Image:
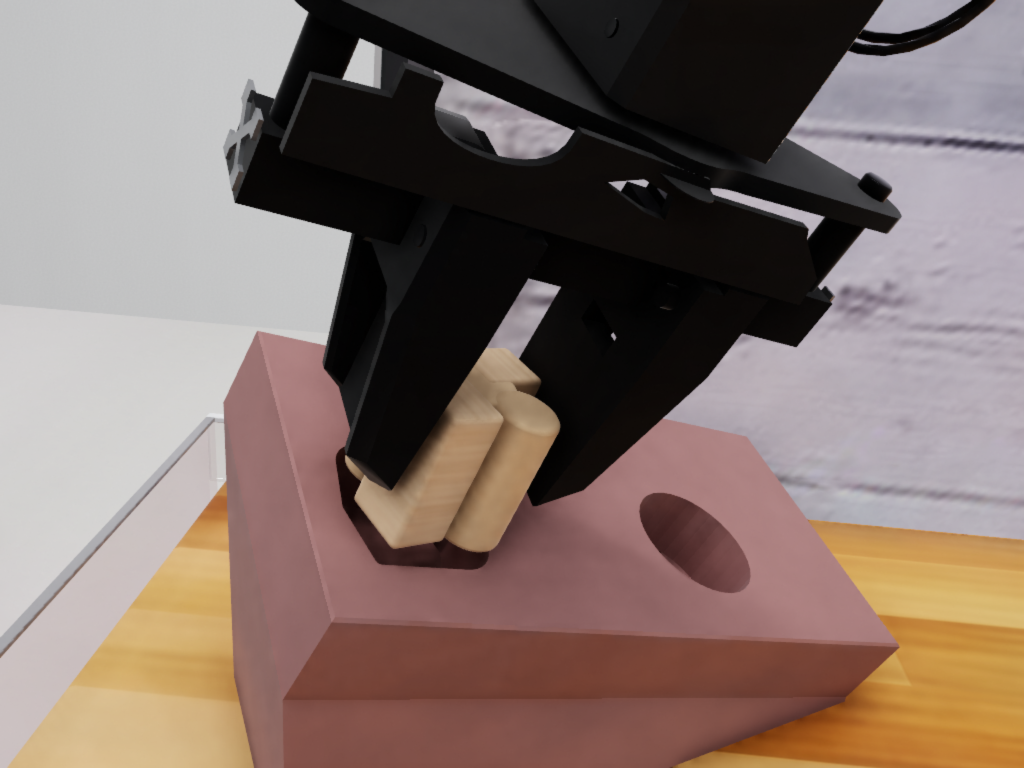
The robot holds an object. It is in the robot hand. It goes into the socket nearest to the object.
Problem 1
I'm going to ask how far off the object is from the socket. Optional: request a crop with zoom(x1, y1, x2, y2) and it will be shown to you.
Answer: zoom(300, 310, 660, 670)
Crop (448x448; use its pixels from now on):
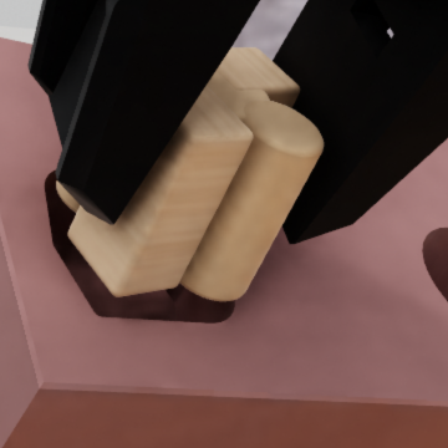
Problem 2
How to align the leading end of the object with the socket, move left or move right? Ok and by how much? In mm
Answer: 0.6 mm left
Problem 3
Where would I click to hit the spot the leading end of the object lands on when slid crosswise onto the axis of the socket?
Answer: (149, 235)
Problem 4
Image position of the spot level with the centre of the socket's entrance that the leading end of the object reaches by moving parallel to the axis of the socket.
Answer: (147, 246)
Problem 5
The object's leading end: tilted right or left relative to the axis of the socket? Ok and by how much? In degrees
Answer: 5.5° right
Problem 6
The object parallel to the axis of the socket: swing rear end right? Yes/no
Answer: yes
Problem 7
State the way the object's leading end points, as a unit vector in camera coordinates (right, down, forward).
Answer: [-0.41, 0.81, 0.41]
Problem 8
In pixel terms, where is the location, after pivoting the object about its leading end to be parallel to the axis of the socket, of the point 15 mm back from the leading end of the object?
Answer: (202, 161)
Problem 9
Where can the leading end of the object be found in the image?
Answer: (153, 237)
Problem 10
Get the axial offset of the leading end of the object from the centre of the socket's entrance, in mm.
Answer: 1.9
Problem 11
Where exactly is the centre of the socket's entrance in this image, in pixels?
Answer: (144, 244)
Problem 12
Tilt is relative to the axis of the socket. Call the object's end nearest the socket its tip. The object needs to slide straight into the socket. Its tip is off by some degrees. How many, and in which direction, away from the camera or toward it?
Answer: 3.5 degrees, toward the camera.
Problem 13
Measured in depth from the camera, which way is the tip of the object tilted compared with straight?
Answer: Toward the camera
